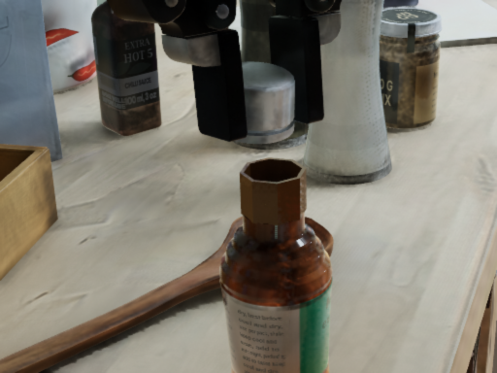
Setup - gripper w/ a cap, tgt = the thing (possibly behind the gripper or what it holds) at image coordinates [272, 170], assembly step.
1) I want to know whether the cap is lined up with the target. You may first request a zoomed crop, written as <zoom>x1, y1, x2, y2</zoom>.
<zoom>120, 50, 310, 240</zoom>
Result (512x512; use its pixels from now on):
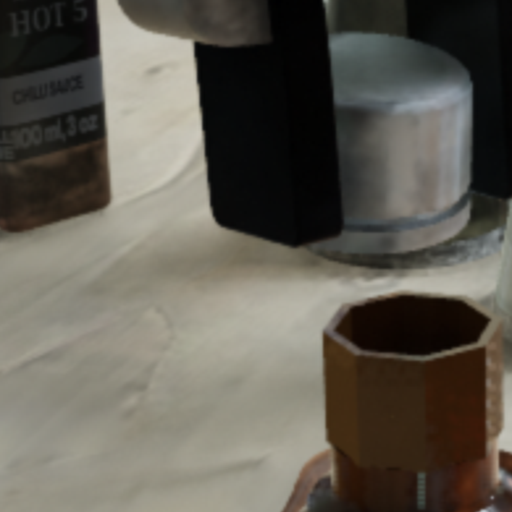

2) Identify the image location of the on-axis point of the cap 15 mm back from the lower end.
[366, 103]

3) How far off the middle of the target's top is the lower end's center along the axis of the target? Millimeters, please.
15.7 mm

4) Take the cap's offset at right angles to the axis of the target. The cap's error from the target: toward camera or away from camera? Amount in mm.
Away from camera, 3.7 mm.

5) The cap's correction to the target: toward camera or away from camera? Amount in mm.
Toward camera, 3.7 mm.

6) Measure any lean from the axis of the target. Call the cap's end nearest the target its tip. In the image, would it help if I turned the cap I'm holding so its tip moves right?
Yes

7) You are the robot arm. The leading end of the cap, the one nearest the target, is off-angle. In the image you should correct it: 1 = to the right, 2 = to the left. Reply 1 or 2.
1

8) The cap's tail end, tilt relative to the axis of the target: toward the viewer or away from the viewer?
Toward

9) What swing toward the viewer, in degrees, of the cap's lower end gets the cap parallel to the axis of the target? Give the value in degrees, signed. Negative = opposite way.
4

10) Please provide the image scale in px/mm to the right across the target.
7.4

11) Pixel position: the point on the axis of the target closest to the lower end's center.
[409, 215]

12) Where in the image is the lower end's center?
[359, 207]

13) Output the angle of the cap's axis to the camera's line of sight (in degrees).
66°

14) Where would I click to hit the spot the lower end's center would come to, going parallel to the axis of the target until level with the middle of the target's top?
[362, 315]

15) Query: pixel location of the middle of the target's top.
[412, 324]
